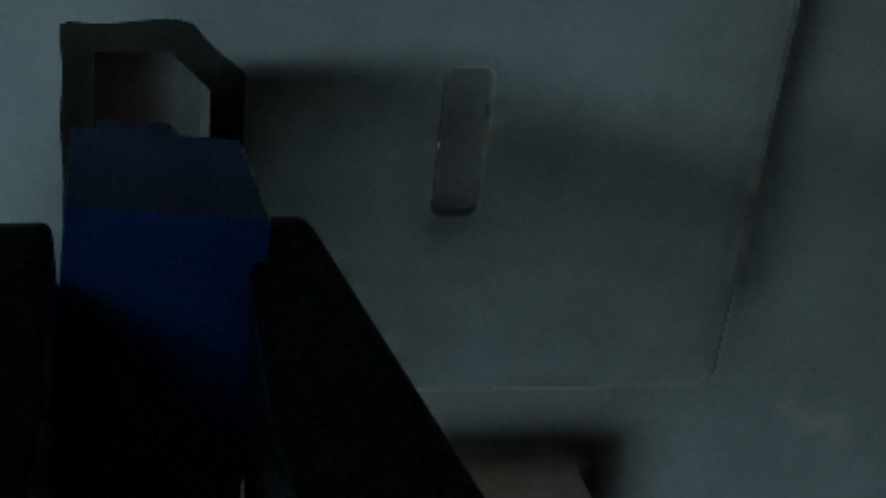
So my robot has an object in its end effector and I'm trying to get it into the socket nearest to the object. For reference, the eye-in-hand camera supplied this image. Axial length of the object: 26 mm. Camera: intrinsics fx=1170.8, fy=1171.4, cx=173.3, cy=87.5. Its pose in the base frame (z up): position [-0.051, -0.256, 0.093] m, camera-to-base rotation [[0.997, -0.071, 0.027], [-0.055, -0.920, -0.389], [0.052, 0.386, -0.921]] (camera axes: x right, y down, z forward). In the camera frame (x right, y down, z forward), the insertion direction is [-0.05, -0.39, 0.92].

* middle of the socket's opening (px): [151, 151]
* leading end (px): [138, 218]
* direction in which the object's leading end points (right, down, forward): [-0.05, -0.26, 0.97]
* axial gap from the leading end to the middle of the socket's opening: 6 mm
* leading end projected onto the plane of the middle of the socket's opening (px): [136, 182]
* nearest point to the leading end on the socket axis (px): [154, 186]
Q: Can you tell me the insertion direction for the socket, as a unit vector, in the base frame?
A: [0.00, 0.00, -1.00]
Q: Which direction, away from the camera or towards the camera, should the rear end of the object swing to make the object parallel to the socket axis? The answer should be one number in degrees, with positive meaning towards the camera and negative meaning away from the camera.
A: -8
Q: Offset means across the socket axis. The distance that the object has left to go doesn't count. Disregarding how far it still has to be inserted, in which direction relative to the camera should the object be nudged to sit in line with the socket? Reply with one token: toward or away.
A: toward
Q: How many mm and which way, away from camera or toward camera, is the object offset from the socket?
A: 3 mm away from the camera.
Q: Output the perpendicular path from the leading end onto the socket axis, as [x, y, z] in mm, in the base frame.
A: [1.5, 2.9, 0.0]
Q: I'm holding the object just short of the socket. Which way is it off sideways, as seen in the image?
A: Left.
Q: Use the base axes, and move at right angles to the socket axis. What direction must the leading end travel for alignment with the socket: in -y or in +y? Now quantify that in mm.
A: 3 mm +y
